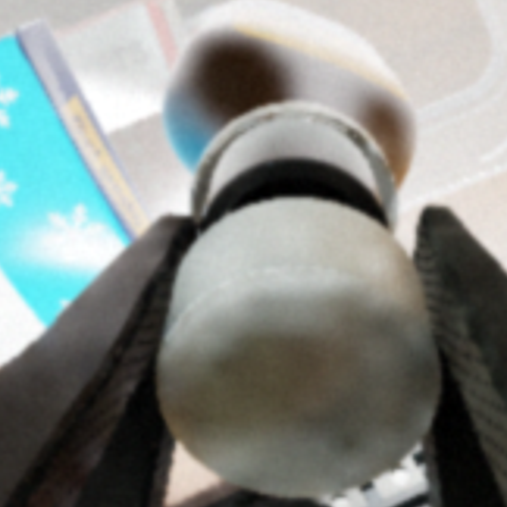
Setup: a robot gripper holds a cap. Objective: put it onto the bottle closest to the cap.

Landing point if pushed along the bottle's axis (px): (297, 291)
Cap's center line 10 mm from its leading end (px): (297, 367)
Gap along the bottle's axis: 4.1 mm
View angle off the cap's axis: 37°
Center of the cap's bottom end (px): (297, 308)
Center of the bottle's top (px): (294, 251)
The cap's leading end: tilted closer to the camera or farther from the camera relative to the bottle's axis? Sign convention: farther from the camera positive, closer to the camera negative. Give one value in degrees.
-6
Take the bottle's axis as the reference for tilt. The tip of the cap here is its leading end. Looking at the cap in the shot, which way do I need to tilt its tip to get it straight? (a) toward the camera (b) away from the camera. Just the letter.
b
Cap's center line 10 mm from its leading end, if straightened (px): (299, 358)
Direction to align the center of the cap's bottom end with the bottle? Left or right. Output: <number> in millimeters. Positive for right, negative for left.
-0.1
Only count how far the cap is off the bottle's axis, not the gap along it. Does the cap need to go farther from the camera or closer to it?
Closer to the camera, by 5.5 mm.
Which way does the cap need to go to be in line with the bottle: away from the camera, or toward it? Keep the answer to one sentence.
It needs to go toward the camera.
